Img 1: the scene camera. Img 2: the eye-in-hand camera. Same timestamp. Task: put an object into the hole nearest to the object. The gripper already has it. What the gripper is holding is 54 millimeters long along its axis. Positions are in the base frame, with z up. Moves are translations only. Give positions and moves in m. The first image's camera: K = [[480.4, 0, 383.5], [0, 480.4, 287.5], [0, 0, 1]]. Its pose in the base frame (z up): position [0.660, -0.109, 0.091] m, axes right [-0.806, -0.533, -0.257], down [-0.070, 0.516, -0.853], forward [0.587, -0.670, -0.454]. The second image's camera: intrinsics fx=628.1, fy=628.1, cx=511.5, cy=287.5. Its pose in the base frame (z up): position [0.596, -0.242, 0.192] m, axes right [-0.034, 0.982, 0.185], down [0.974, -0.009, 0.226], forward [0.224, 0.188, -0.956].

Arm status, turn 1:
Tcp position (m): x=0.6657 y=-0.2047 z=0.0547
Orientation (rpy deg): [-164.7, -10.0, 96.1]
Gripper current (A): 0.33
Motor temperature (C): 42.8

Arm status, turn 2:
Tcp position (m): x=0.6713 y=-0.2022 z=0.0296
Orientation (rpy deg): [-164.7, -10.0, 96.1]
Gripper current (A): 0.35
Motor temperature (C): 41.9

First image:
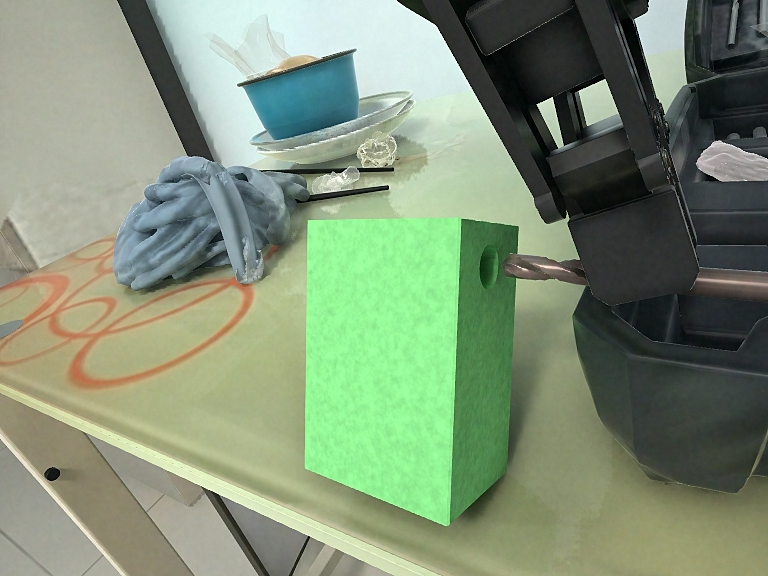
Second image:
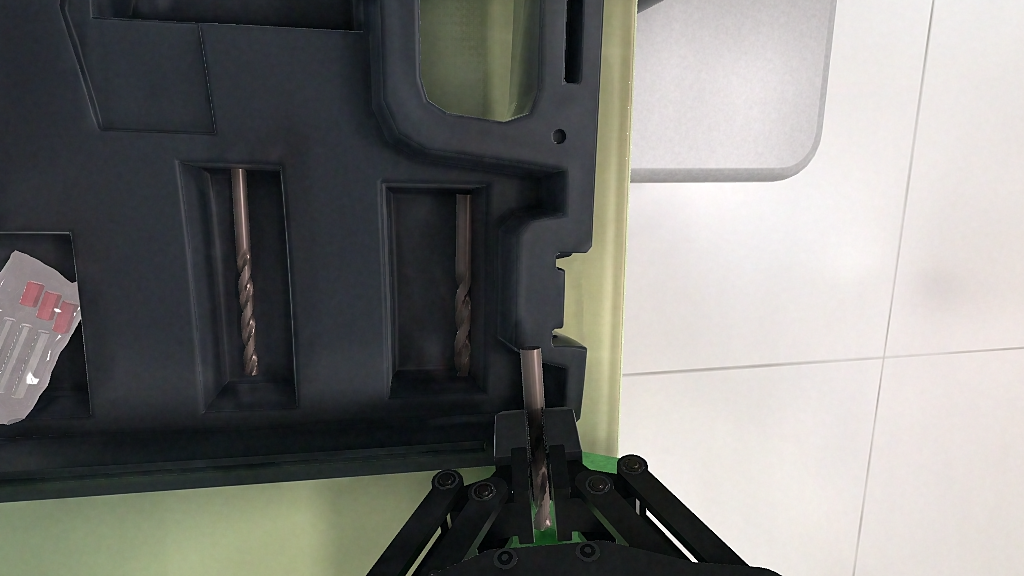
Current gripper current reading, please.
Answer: 0.35 A
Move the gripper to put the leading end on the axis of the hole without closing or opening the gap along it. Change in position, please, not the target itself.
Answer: x=0.0000 y=0.0008 z=-0.0001
